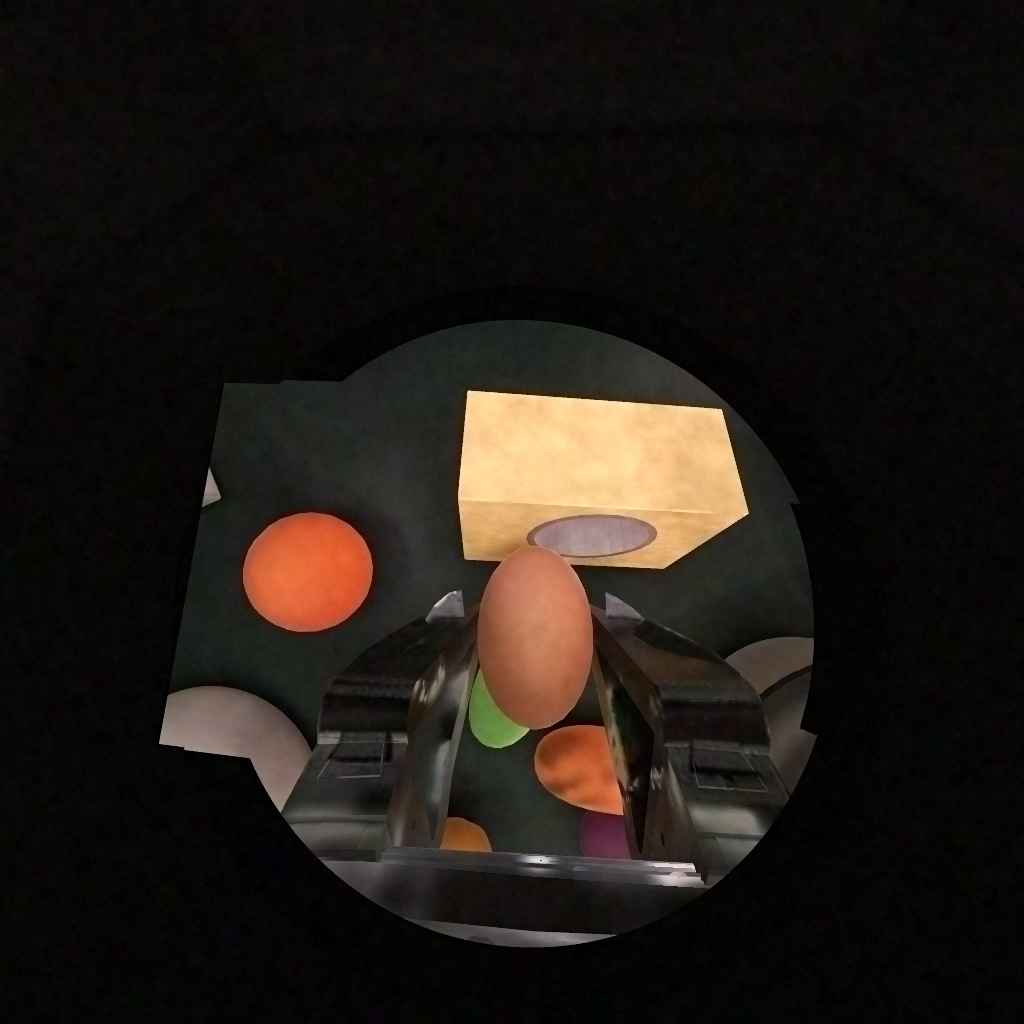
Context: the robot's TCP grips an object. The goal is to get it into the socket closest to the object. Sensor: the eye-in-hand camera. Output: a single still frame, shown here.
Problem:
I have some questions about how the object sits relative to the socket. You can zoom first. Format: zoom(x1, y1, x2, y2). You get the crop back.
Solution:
zoom(330, 480, 720, 870)
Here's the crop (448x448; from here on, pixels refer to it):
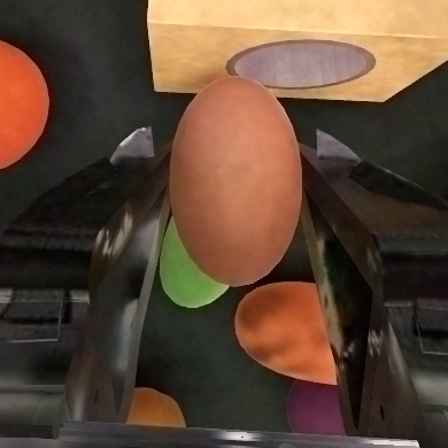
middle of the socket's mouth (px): [298, 67]
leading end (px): [235, 79]
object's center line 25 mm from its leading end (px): [235, 151]
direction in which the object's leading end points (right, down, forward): [0.03, -0.86, 0.52]
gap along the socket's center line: 3.8 mm
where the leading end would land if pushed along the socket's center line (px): [235, 68]
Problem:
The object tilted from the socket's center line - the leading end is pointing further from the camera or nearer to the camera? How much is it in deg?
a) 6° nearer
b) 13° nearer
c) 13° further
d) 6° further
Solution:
d
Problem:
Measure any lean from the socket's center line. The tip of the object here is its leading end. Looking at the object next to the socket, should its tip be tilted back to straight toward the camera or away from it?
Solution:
Its tip should be tilted back toward the camera.
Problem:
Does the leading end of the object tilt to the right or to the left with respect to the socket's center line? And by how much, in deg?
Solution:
left, 1°
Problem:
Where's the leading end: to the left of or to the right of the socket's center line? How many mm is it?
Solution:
left, 21.7 mm
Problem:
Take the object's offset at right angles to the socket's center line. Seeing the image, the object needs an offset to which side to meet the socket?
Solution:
The right
